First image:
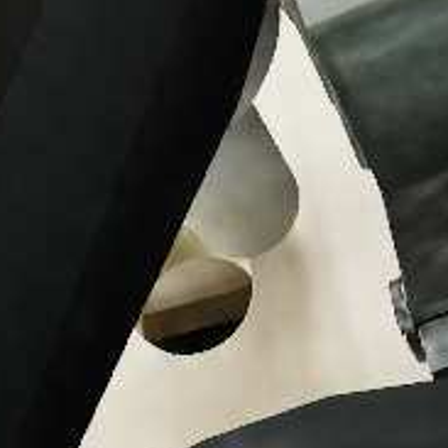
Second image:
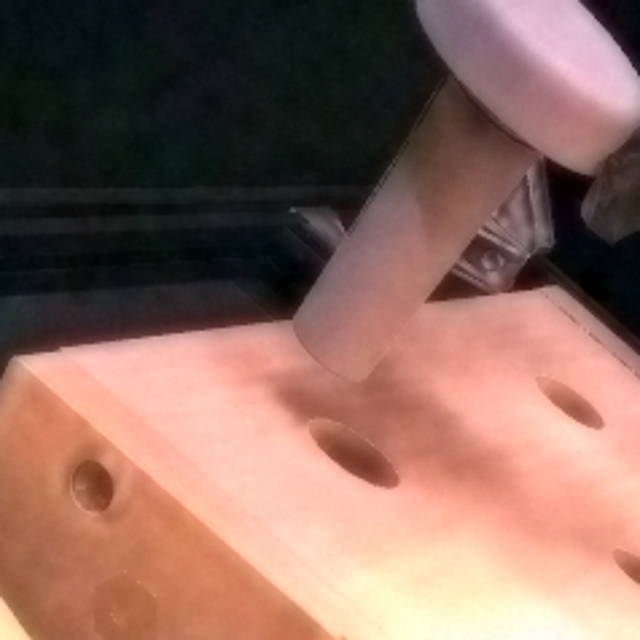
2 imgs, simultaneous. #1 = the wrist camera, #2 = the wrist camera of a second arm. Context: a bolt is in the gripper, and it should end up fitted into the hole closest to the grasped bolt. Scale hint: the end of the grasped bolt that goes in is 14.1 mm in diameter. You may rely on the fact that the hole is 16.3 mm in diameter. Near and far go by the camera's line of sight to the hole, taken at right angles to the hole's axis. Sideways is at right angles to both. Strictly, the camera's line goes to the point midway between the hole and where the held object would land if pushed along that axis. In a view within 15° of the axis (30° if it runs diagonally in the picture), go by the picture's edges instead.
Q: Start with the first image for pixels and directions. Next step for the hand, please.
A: Swing the bolt's back end 6° to the right and 4° nearer to the camera, pivoting on its leading end. Shift the bolt 11 mm to the left and 2 mm nearer to the camera. Then slide it straight in.
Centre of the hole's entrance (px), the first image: [187, 287]
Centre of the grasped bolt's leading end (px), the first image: [246, 204]
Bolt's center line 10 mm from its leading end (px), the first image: [222, 171]
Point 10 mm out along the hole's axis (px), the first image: [172, 259]
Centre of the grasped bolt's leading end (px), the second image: [329, 349]
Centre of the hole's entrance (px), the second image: [354, 453]
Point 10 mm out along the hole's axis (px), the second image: [386, 397]
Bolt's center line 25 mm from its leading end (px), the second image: [425, 211]
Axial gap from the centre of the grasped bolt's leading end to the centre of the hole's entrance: 11 mm
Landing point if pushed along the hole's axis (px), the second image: [293, 412]
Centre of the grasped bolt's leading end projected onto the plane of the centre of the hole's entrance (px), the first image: [259, 237]
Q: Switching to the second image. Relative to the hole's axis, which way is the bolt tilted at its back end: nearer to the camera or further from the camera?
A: Nearer
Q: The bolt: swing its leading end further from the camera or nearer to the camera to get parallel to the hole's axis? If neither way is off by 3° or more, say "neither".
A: Nearer
